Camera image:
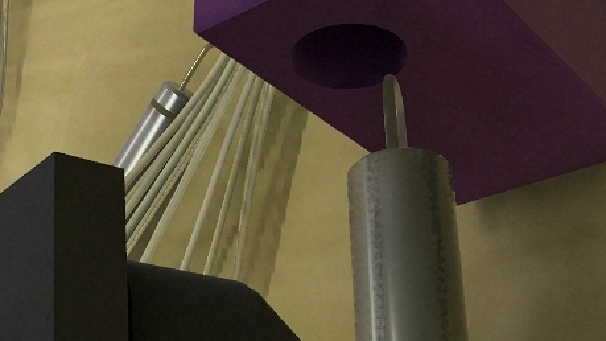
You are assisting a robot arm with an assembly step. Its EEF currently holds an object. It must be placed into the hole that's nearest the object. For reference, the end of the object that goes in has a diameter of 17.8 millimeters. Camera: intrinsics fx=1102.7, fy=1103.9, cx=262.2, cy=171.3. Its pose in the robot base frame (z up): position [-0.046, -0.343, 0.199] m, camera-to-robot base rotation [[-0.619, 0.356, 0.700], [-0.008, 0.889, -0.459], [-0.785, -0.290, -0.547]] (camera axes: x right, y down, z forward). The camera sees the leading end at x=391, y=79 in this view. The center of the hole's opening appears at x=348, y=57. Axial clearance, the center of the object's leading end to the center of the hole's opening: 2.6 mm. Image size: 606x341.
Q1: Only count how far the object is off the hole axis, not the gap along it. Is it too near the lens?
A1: No
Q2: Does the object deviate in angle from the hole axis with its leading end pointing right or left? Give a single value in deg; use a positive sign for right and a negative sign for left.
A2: -1
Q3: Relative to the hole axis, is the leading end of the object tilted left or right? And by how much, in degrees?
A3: left, 1°
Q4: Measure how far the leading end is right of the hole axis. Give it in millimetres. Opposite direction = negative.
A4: 7.4
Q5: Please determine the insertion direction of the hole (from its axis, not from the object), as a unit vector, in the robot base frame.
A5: [0.00, -1.00, 0.00]
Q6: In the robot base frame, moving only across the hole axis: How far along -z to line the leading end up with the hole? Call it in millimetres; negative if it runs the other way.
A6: -7.8
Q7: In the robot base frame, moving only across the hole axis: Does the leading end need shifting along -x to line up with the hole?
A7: no
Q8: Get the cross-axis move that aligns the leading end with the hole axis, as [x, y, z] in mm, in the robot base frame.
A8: [2.7, 0.0, 7.8]
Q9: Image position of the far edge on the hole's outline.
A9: x=350, y=88
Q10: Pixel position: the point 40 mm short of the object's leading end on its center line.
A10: x=408, y=290
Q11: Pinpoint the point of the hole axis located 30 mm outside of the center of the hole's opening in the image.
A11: x=353, y=212
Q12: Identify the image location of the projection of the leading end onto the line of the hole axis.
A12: x=349, y=70
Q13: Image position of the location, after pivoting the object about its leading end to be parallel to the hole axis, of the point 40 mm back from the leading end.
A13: x=403, y=291
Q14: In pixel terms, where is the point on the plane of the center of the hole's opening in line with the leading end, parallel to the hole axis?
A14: x=391, y=66
